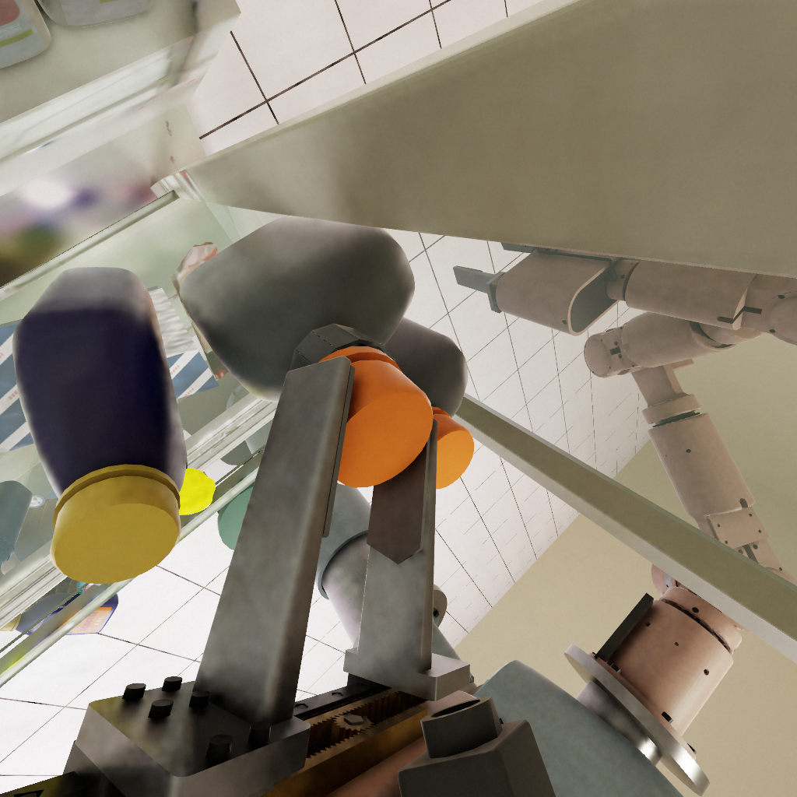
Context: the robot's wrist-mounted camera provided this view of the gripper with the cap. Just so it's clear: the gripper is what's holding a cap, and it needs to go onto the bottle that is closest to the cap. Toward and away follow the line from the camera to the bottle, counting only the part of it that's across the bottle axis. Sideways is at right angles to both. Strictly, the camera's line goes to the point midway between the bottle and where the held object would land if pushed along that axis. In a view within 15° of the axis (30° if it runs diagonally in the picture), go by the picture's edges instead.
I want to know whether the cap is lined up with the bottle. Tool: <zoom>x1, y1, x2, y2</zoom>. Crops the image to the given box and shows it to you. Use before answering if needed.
<zoom>220, 270, 460, 510</zoom>
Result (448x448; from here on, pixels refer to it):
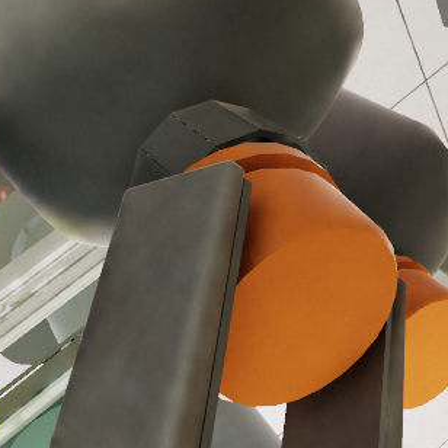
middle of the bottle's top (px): [255, 219]
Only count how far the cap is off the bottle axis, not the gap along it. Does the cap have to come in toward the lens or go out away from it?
out
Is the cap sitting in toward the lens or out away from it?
in
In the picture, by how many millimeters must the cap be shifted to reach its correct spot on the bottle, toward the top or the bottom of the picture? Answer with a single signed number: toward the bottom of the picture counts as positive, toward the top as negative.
-5.8 mm
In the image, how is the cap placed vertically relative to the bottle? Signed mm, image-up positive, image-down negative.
-5.8 mm
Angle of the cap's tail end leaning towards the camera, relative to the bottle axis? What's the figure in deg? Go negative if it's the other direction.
-6
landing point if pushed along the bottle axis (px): [229, 231]
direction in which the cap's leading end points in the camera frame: [-0.53, -0.52, 0.67]
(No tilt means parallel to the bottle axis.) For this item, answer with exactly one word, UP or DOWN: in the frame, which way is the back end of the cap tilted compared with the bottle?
DOWN
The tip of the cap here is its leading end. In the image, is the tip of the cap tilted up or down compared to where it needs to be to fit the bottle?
up
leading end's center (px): [240, 241]
